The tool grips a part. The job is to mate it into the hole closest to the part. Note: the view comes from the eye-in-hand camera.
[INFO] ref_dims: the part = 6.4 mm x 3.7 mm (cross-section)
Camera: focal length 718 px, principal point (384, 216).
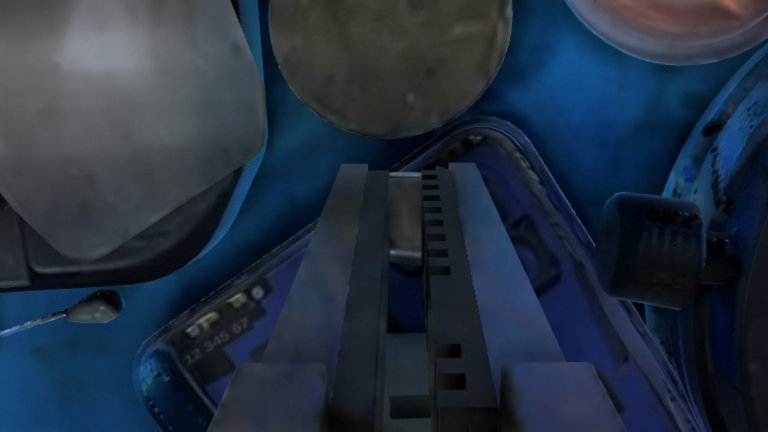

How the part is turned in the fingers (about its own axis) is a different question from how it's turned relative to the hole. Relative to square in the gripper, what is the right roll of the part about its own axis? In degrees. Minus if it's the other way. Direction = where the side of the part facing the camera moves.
-10

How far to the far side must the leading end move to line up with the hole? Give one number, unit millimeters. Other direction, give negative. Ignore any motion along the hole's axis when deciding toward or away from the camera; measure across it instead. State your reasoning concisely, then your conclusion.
Leading end at (408, 262), hole at (426, 406)
Gap along the axis ≈ 19.8 mm
Pushed straight in, it lands at (412, 395)
Its miss has a component of 10.9 px to the far side
Scale that way ≈ 2.9 px/mm
Offset = 10.9 / 2.9 = 3.8 mm
=> -3.8

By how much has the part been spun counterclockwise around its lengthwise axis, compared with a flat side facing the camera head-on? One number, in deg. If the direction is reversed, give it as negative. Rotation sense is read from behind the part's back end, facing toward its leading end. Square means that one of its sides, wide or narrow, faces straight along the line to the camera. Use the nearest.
-9

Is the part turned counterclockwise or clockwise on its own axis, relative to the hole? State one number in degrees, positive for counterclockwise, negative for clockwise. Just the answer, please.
-11

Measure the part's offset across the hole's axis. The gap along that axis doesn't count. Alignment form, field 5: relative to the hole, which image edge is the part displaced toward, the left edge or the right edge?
Left edge

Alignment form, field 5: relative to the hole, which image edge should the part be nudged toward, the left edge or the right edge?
Right edge

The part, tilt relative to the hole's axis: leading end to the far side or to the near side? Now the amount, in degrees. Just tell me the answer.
Far side, 1°
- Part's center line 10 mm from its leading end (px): (408, 192)
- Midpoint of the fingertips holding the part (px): (408, 208)
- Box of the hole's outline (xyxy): [389, 394, 466, 419]
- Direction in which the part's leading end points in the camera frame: [0.00, 0.99, 0.17]
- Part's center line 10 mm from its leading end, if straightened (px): (406, 192)
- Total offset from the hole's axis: 4.2 mm
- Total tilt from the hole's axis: 2°
